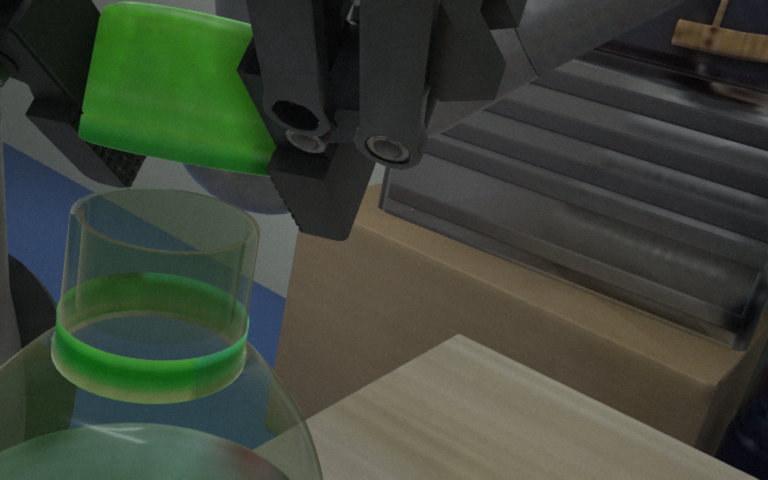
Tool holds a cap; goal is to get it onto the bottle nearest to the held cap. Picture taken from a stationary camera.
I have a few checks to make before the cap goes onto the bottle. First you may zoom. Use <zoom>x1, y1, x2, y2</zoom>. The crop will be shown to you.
<zoom>40, 0, 400, 360</zoom>
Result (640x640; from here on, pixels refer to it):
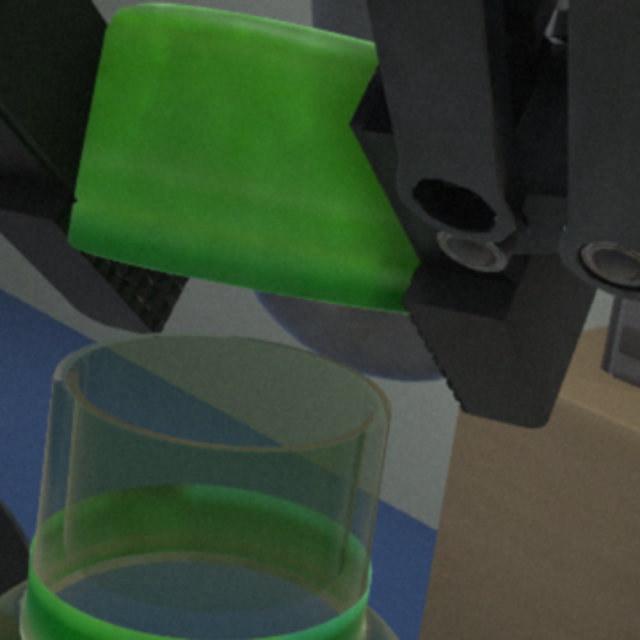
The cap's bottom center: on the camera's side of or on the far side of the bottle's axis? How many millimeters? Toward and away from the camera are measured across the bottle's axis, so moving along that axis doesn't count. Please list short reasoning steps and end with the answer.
Bottom at (273, 280), bottle at (228, 388)
Gap along the axis ≈ 7.6 mm
Pushed straight on, it lands at (262, 371)
Its miss has a component of 20.5 px away from the camera
Scale that way ≈ 4.58 px/mm
Offset = 20.5 / 4.58 = 4.5 mm
Answer: 4.5 mm to the far side
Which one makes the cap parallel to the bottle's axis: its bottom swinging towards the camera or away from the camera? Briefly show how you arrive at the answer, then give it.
If it were straight, the cap would be seen about 73° from end-on
It's seen about 87° from end-on
Its tail end leans 87 - 73 = 14° away from the camera, so its bottom points towards the camera
Answer: Away
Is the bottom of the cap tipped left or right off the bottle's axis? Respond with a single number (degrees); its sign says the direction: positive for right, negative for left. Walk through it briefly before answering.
Bottom at (273, 280)
10 mm back along its center line: (294, 152)
If it were straight, that would be at (288, 153)
The difference has a component of 6.4 px right
At about 13.59 px/mm, that's 6.4 / 13.59 = 0.5 mm
Its tail end leans asin(0.5 / 10) = 3° that way, so its bottom points left
Answer: -3
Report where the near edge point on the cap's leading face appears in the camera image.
(276, 294)
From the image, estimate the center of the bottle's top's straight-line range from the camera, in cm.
11.1 cm
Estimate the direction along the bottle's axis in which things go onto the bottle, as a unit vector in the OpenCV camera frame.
[-0.20, 0.92, 0.35]
